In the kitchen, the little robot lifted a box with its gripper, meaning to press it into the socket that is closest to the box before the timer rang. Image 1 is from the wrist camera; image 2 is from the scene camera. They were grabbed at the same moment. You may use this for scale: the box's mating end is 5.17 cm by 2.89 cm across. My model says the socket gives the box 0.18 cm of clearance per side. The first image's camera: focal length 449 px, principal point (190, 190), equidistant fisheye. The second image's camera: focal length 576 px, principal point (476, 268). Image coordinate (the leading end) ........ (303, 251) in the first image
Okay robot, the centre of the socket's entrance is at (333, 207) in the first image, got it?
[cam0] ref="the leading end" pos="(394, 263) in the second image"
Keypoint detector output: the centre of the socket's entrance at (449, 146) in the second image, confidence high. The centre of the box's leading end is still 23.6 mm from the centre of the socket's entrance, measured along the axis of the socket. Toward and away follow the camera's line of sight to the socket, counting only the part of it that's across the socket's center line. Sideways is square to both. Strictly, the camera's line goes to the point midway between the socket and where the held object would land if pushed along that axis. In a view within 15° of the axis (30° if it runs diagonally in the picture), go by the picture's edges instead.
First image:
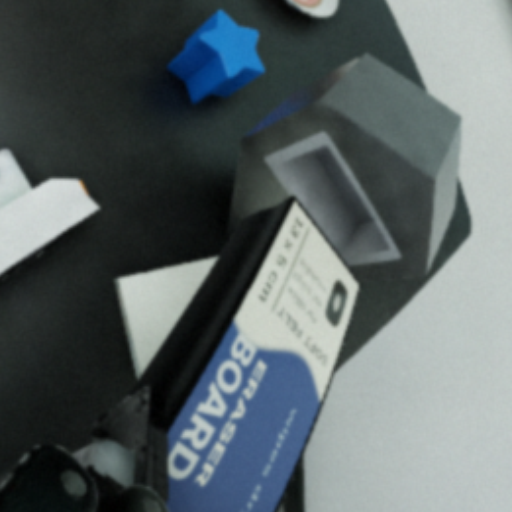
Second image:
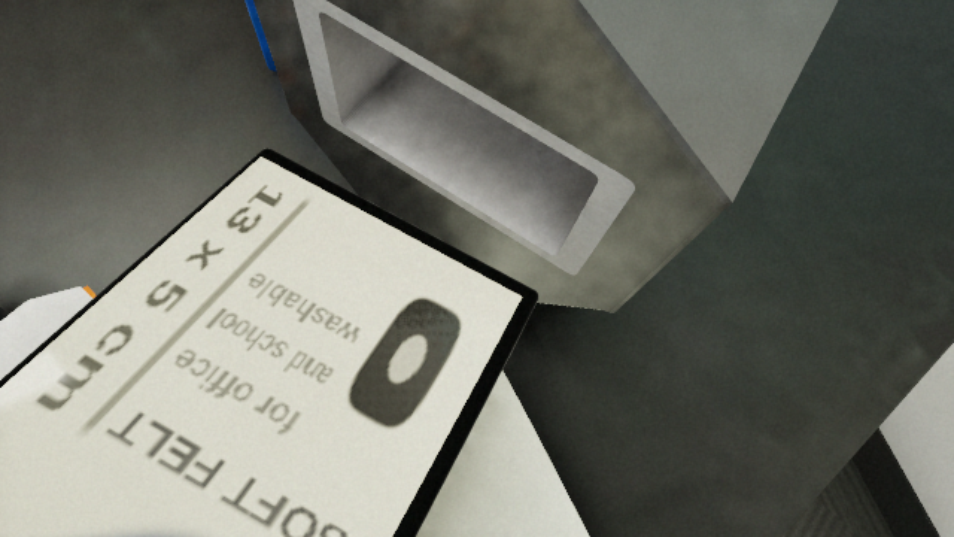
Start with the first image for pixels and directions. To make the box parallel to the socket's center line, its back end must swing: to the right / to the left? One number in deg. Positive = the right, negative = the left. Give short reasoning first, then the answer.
Leading end at (303, 251)
50 mm back along its center line: (260, 346)
If it were straight, that would be at (232, 340)
The difference has a component of 24.8 px to the right
At about 2.81 px/mm, that's 24.8 / 2.81 = 8.8 mm
Its back end leans asin(8.8 / 50) = 10° that way, so its leading end points to the left
=> -10
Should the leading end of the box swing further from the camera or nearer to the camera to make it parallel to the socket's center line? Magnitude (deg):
nearer, 10°
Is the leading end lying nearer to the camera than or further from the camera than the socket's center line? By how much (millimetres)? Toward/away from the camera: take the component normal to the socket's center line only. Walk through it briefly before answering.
The first image: leading end at (303, 251), socket at (333, 207)
The second image: leading end at (394, 263), socket at (449, 146)
Let g be the gap along the axis, d the offset away from the first image's camera, and s the offset to the right in the first image
s ≈ 1.1 mm
In the first image it looks 21.8 mm out along the axis: 0.74 g + 0.67 d = 21.8
In the second image it looks 5.4 mm across the axis (right is positive): 0.73 d + 0.68 s = 5.4
Solving: g = 23.7 mm, d = 6.4 mm
=> further, 6.4 mm
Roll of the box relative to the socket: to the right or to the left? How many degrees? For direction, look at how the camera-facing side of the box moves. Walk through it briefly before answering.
Across its leading end, its midline runs from (267, 205) to (335, 292)
Matched to the socket, that would run from (267, 205) to (335, 292)
So it's rolled about 0°
=> 0°
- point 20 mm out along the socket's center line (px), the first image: (311, 236)
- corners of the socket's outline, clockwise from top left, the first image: (274, 165), (326, 144), (391, 250), (337, 258)
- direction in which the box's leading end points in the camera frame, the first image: [0.45, -0.57, 0.69]
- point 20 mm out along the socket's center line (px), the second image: (386, 224)
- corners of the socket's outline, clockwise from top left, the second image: (317, 8), (602, 177), (555, 257), (341, 124)
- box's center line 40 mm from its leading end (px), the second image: (246, 458)
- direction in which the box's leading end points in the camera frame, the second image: [0.44, -0.69, 0.57]
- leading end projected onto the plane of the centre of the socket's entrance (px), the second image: (465, 171)
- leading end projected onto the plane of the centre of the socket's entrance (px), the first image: (329, 216)
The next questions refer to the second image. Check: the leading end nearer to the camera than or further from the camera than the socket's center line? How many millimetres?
further, 3.7 mm
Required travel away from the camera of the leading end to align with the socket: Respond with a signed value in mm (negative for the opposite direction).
-3.7
